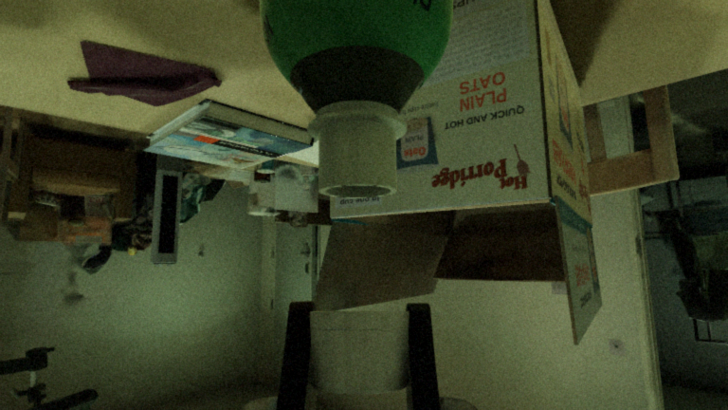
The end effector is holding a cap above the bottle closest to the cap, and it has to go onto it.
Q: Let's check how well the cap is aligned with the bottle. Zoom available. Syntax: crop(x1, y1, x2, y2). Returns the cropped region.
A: crop(170, 60, 520, 410)
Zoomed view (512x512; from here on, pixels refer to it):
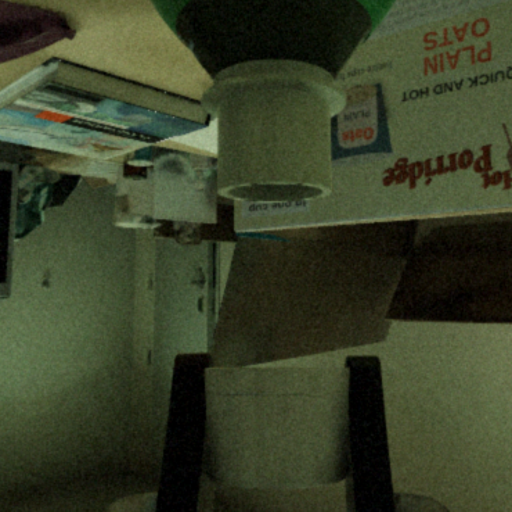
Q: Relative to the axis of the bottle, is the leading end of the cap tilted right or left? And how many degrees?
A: right, 1 degree
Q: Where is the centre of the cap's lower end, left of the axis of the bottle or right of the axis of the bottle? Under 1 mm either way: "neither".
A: neither
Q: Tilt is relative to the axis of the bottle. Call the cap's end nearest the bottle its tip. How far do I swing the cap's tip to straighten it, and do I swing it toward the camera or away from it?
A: 7°, toward the camera
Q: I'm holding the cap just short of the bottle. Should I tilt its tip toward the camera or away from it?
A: Toward the camera.
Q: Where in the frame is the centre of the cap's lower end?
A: (277,367)
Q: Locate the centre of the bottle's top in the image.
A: (274,193)
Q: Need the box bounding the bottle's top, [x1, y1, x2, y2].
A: [218, 182, 332, 202]
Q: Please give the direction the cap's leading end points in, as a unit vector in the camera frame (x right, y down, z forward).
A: [0.00, -0.96, 0.26]
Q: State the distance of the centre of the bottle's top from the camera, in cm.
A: 12.3 cm
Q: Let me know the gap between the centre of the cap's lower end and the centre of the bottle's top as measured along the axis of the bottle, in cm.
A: 3.7 cm
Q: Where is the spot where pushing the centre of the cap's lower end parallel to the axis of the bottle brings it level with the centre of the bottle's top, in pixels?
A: (275,193)
